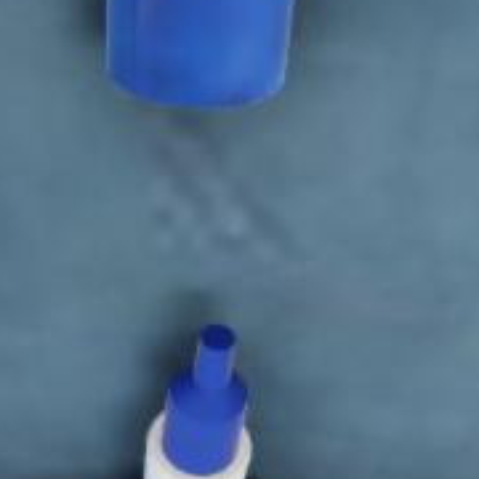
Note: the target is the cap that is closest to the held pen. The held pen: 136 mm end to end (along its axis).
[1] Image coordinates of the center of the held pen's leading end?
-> (217, 337)
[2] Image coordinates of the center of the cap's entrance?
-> (195, 68)
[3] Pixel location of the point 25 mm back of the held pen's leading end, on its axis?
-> (197, 453)
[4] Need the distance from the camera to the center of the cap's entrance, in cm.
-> 5.5 cm
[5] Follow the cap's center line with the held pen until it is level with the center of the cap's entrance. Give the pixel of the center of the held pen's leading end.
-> (251, 75)
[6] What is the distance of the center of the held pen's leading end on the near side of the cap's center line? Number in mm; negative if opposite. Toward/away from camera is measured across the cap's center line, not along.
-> 0.2
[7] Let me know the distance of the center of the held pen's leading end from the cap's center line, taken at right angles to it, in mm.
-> 4.5 mm
